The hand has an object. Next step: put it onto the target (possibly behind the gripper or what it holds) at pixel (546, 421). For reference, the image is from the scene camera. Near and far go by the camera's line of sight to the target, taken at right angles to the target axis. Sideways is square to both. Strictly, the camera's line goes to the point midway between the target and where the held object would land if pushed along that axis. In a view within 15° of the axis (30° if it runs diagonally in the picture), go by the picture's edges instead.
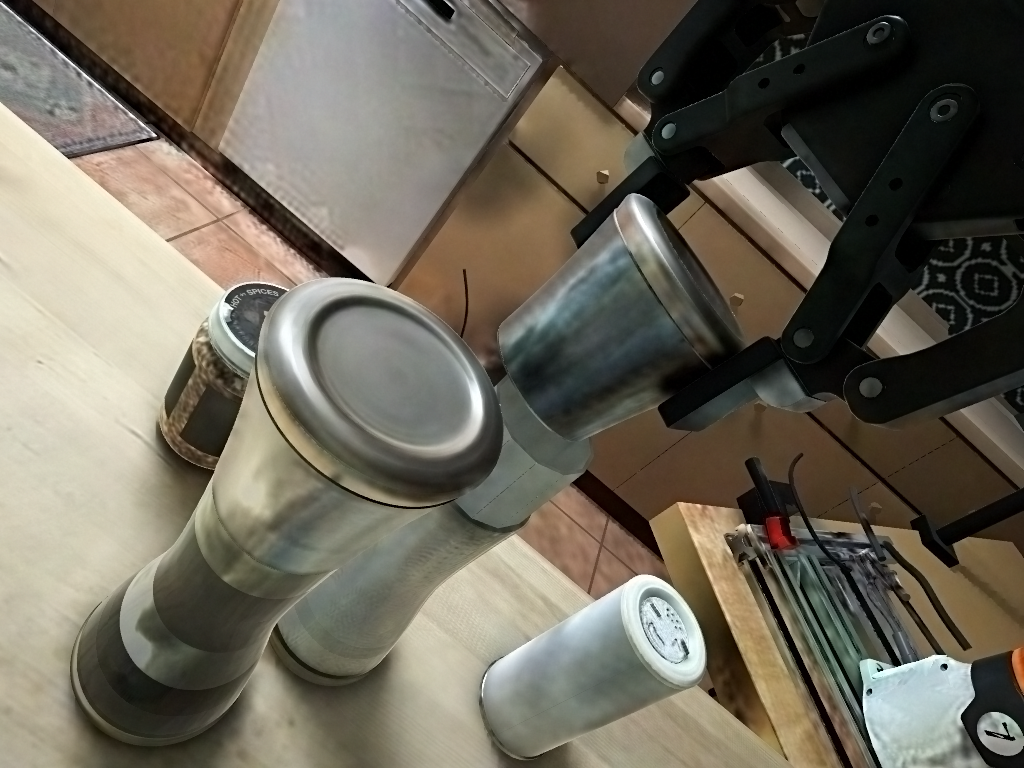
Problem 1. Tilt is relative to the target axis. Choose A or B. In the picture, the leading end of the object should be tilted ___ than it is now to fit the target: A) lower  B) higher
A
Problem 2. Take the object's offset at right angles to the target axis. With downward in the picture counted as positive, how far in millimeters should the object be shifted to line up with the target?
+11 mm
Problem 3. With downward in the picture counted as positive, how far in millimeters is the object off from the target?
-11 mm
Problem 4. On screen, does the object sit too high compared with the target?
Yes
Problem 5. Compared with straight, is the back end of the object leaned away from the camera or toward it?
Away from the camera
